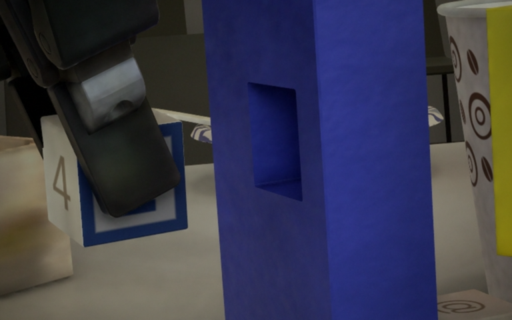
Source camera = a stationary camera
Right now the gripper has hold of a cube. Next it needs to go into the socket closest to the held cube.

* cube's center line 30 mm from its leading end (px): (60, 180)
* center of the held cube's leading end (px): (164, 164)
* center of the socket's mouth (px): (274, 140)
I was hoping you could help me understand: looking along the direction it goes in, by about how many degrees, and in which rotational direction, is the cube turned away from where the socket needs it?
5° clockwise
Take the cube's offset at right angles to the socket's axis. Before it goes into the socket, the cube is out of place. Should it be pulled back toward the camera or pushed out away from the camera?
Pulled back
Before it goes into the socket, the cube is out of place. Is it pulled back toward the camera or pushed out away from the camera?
Pushed out
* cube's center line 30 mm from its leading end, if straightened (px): (60, 179)
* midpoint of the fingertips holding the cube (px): (120, 194)
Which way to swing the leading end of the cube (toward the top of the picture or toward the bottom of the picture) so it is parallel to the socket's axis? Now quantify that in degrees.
down, 1°
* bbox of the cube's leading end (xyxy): [141, 102, 189, 229]
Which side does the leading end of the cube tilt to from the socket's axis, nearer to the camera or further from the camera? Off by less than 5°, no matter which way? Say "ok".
ok
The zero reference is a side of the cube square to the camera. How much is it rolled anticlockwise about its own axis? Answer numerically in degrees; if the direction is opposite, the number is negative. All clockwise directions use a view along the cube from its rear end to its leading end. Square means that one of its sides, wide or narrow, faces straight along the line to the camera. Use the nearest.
-15
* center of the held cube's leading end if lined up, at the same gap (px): (166, 154)
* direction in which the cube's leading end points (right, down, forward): [0.89, -0.14, 0.42]
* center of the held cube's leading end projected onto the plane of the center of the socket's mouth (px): (271, 149)
